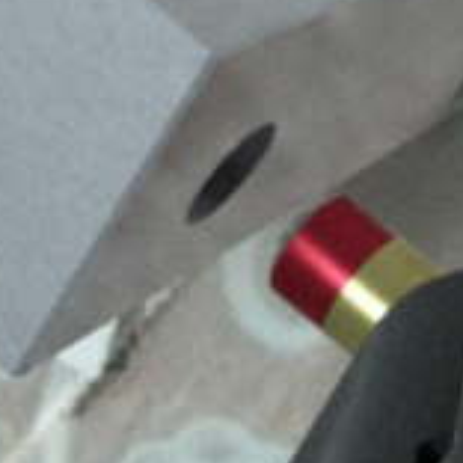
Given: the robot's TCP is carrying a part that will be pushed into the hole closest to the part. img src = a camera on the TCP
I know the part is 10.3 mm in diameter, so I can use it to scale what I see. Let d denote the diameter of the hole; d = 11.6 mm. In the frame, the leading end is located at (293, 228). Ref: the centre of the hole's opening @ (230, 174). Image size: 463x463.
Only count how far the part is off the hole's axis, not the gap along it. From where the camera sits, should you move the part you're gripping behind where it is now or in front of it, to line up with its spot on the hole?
Behind
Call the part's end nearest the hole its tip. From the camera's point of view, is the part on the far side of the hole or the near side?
The near side
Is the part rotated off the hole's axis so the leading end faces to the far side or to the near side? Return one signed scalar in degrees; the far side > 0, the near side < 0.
4
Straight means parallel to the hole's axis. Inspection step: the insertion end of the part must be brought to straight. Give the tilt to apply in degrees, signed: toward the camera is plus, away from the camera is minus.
4°
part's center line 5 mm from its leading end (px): (337, 265)
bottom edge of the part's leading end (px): (257, 271)
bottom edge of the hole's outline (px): (187, 224)
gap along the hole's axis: 8.2 mm
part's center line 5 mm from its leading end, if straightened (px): (337, 266)
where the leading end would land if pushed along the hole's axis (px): (220, 165)
